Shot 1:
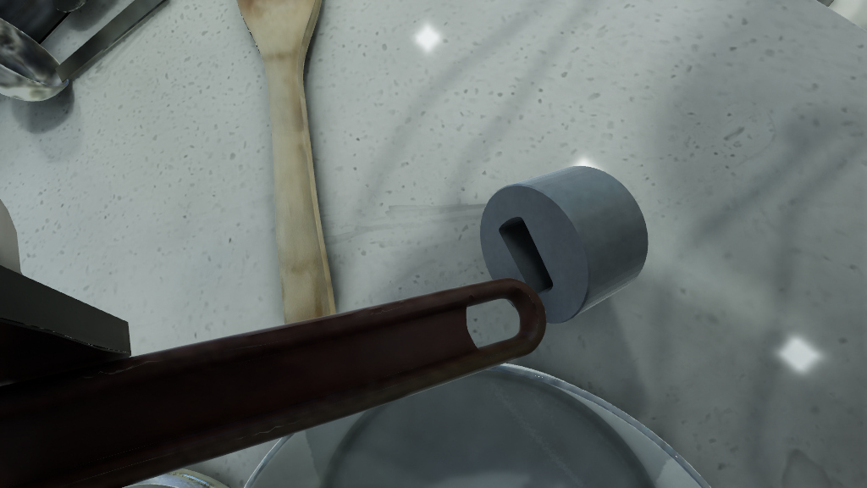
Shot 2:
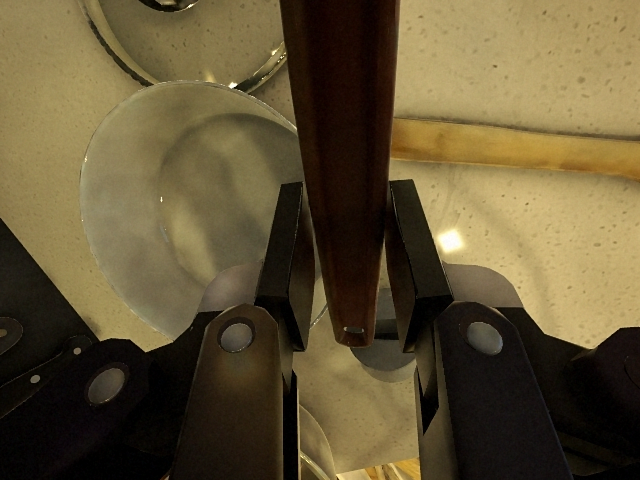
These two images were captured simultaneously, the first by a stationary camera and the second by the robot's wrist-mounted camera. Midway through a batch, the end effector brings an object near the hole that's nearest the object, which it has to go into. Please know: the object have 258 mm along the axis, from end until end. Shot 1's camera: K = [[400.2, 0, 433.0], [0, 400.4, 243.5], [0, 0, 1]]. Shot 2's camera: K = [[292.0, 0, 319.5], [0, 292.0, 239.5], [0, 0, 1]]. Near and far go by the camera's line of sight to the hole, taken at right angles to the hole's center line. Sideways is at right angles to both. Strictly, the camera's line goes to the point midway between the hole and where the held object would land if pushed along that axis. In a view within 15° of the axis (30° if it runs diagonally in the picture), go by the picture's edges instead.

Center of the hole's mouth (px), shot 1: (526, 256)
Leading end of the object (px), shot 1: (539, 308)
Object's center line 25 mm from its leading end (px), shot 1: (459, 329)
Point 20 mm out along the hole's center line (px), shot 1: (477, 276)
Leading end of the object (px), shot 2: (354, 341)
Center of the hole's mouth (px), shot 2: (384, 329)
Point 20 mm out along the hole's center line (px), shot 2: (379, 316)
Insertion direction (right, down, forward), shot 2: [0.28, 0.59, 0.76]
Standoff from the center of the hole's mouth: 14 mm
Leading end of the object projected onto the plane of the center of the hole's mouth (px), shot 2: (359, 349)
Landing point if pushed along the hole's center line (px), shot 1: (574, 290)
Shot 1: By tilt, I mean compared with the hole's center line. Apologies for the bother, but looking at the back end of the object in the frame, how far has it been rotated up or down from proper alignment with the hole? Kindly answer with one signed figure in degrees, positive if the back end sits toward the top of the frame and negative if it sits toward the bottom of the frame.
+10°
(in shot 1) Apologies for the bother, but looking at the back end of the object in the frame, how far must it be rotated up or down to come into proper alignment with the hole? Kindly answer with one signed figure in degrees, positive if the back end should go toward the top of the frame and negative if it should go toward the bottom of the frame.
-10°
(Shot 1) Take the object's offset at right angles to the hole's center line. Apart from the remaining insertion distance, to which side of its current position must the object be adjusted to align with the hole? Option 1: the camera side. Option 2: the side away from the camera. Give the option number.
2
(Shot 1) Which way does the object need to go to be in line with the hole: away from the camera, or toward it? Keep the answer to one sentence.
It needs to go away from the camera.
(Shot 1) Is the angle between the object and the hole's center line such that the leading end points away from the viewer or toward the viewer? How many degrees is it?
0°
